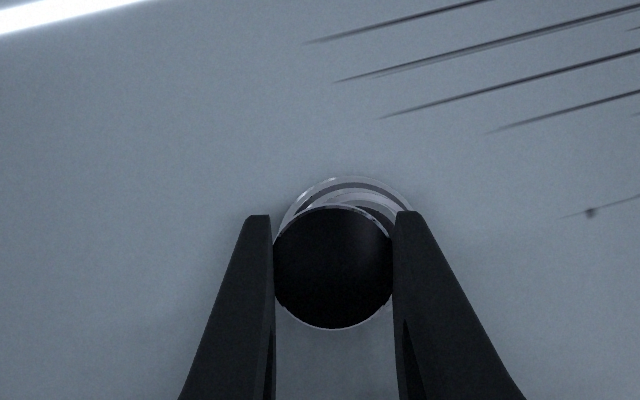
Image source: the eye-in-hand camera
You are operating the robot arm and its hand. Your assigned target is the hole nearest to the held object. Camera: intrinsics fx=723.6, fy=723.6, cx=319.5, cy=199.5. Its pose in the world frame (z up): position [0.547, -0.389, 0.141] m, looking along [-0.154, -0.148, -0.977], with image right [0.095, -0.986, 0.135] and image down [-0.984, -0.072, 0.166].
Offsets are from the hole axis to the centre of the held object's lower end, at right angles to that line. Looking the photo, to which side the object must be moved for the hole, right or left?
Right

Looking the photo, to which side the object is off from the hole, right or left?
Left

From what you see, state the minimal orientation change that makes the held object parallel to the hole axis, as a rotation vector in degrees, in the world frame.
[6, 1, 0]

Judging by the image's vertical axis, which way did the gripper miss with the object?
Up

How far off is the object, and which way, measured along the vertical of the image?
4.9 mm toward the top

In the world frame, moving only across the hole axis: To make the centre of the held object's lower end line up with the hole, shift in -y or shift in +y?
-y

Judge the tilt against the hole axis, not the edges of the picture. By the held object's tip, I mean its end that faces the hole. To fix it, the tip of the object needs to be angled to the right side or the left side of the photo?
It needs to be angled to the left side.

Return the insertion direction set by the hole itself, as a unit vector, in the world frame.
[0.00, 0.00, -1.00]
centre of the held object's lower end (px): (332, 264)
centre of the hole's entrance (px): (357, 258)
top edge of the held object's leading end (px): (332, 201)
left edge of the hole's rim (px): (298, 260)
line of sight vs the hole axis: 18°
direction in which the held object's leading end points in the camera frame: [-0.02, -0.18, 0.98]
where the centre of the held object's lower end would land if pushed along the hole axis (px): (314, 234)
